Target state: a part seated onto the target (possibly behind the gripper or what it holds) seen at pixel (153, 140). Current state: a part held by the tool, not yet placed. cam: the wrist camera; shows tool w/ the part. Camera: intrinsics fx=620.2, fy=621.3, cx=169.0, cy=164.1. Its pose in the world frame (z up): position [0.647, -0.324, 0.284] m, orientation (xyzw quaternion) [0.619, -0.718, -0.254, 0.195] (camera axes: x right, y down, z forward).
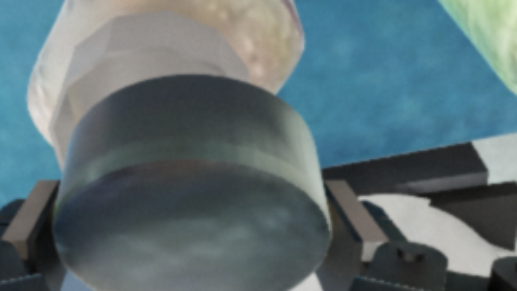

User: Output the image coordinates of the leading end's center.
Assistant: x=191, y=167
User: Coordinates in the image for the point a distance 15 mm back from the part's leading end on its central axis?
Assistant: x=191, y=216
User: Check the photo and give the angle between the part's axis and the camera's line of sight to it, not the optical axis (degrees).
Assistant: 49°
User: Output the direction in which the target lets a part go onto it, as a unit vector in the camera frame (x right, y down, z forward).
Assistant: [0.03, -0.60, 0.80]
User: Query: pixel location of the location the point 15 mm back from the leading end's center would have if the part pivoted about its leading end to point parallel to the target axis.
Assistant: x=190, y=207
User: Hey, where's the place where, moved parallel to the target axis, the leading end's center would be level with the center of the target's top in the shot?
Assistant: x=191, y=139
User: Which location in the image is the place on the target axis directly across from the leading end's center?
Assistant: x=150, y=168
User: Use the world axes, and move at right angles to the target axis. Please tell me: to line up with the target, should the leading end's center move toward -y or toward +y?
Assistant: +y
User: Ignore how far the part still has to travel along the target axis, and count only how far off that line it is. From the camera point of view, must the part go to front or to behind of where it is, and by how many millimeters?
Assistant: To behind, 1.0 mm
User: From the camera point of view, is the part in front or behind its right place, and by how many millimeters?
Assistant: In front, 1.0 mm
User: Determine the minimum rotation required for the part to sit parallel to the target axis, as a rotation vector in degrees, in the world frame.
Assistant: [1, 12, 0]
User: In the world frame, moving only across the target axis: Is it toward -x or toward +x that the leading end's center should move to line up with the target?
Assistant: +x
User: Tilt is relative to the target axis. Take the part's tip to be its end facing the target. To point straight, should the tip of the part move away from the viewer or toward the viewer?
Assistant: away
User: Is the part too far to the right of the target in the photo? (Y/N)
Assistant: Y
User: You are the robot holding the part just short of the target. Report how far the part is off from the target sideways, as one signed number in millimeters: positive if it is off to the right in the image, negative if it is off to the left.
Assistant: +10.0 mm
